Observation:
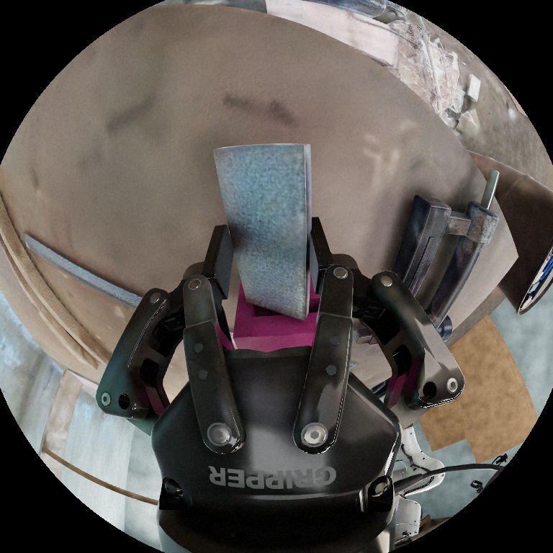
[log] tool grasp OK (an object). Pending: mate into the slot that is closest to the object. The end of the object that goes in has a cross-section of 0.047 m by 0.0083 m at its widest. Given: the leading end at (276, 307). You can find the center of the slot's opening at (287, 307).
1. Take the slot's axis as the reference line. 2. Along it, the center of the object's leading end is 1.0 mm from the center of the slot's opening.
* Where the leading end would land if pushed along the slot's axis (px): (276, 308)
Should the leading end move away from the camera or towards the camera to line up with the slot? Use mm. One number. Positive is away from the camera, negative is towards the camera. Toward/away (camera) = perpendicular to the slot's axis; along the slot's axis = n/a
0.1
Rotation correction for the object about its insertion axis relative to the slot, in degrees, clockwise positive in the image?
-27.3
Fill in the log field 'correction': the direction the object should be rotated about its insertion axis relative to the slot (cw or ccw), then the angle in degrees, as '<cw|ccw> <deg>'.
ccw 27.3
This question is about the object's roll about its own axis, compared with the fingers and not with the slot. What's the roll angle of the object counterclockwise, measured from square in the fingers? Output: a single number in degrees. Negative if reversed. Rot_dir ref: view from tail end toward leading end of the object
-27.3
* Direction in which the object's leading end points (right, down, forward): [0.07, 0.76, 0.65]
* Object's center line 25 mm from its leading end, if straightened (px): (273, 282)
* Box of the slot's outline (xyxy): [251, 297, 324, 317]
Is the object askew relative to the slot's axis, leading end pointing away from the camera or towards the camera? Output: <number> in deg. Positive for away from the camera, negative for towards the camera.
0.3
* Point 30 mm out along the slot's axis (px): (285, 276)
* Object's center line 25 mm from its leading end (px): (273, 282)
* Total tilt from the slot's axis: 0.3 deg
